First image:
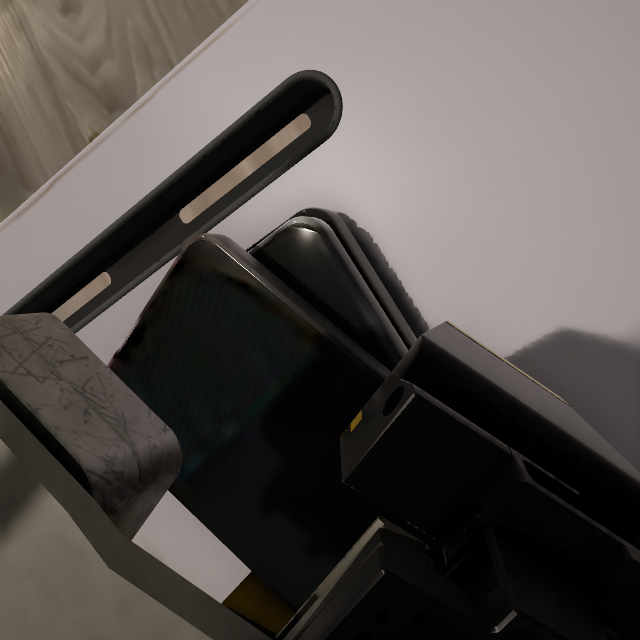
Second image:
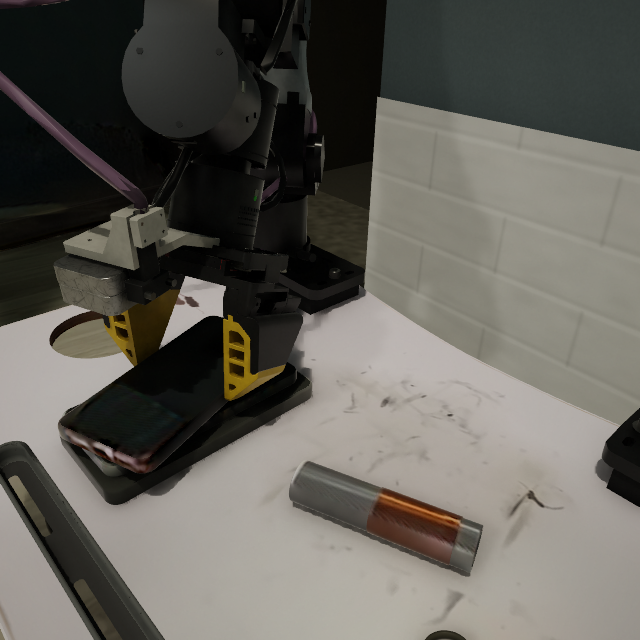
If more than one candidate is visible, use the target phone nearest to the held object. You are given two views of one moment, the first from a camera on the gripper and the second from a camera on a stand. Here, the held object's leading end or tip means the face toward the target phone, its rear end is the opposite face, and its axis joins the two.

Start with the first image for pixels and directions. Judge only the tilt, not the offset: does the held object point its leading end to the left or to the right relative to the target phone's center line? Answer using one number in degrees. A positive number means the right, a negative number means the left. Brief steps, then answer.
Leading end at [342, 485]
10 mm back along its center line: [331, 496]
If it were straight, that would be at [330, 496]
The difference has a component of 0.6 px to the right
At about 3.42 px/mm, that's 0.6 / 3.42 = 0.2 mm
Its rear end leans asin(0.2 / 10) = 1° that way, so its leading end points to the left
Final answer: -1
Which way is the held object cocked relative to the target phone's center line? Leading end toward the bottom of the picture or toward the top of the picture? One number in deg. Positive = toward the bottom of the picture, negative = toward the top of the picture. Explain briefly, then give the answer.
Leading end at [342, 485]
10 mm back along its center line: [331, 496]
If it were straight, that would be at [330, 496]
The difference has a component of 0.1 px toward the bottom of the picture
At about 3.5 px/mm, that's 0.1 / 3.5 = 0.0 mm
Its rear end leans asin(0.0 / 10) = 0° that way
Final answer: 0
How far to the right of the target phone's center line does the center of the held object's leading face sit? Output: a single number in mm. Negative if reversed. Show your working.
Leading end at [342, 485], target phone at [347, 483]
Gap along the axis ≈ 3.3 mm
Pushed straight on, it lands at [346, 481]
Its miss has a component of 1.3 px to the left
Scale that way ≈ 3.23 px/mm
Offset = 1.3 / 3.23 = 0.4 mm
Final answer: -0.4
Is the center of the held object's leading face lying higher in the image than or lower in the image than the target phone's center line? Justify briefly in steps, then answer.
Leading end at [342, 485], target phone at [347, 483]
Gap along the axis ≈ 3.3 mm
Pushed straight on, it lands at [346, 481]
Its miss has a component of 2.1 px toward the top of the picture
Scale that way ≈ 3.29 px/mm
Offset = 2.1 / 3.29 = 0.6 mm
Final answer: Higher
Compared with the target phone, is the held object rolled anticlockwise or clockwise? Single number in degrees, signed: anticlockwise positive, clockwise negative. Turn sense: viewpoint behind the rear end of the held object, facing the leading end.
+19
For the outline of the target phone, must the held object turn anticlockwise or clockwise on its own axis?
Clockwise
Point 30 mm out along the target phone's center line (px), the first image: [309, 521]
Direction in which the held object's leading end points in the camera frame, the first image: [0.35, -0.10, 0.93]
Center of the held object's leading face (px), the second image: [184, 386]
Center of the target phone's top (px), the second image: [186, 389]
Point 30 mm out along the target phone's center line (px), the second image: [181, 353]
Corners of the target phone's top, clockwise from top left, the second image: [56, 412], [242, 332], [301, 369], [107, 470]
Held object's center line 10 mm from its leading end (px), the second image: [183, 374]
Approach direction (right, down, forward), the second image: [-0.02, 0.86, 0.50]
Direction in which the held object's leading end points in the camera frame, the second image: [-0.02, 0.87, 0.49]
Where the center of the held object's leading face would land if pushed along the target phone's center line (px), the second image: [185, 390]
